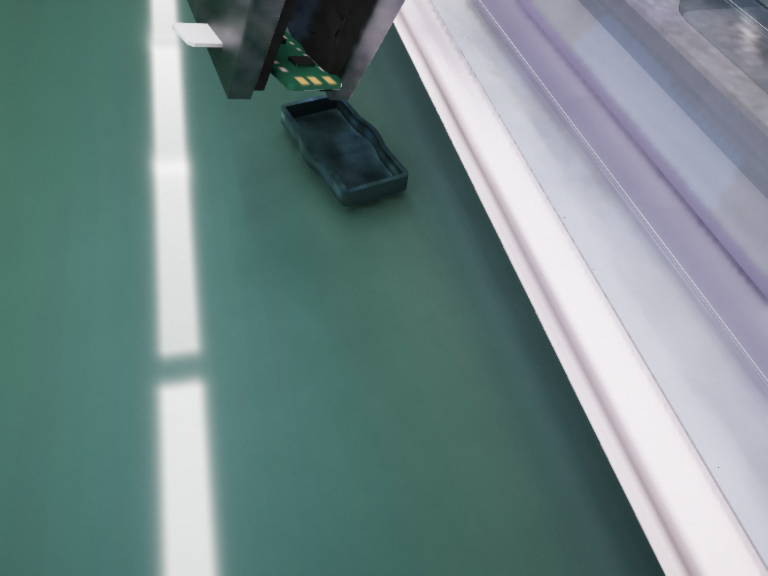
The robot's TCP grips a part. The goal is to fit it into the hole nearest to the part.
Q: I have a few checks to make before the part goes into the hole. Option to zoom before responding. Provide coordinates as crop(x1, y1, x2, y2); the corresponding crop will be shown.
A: crop(50, 0, 460, 410)
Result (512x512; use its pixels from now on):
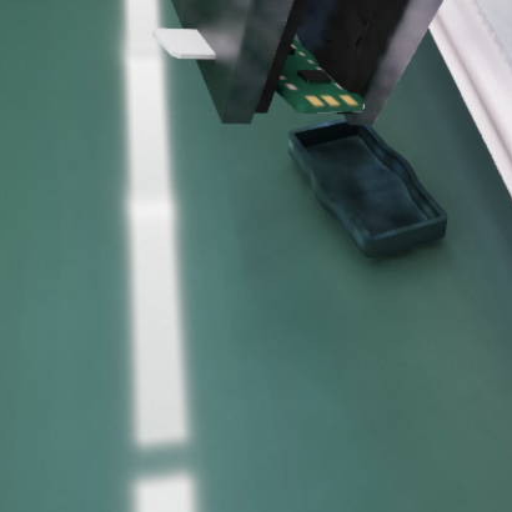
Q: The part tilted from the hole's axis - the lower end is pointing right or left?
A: Left
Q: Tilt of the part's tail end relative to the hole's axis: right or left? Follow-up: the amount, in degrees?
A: Right, 12 degrees
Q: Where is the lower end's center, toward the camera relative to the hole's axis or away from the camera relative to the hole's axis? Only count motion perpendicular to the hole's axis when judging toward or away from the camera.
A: Toward
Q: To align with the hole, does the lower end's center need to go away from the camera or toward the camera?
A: Away
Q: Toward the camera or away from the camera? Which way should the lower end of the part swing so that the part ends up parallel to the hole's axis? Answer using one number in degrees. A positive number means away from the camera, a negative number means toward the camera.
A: +8
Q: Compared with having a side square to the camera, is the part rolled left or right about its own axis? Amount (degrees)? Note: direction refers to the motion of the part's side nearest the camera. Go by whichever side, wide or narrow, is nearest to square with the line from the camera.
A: Right, 34 degrees
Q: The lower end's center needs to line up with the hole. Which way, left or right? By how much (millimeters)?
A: Right, 12.9 mm
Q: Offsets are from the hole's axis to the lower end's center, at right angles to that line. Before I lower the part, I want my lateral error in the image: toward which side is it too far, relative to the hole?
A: The left.
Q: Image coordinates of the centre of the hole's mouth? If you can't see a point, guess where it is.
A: (364, 173)
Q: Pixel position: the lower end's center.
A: (281, 65)
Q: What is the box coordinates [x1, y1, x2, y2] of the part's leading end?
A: [200, 21, 366, 113]
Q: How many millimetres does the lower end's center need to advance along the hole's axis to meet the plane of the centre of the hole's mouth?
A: 23.9 mm
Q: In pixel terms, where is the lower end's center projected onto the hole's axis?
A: (369, 41)
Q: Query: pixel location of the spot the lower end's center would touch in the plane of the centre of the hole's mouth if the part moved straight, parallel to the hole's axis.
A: (287, 199)
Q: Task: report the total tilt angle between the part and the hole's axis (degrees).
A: 15 degrees
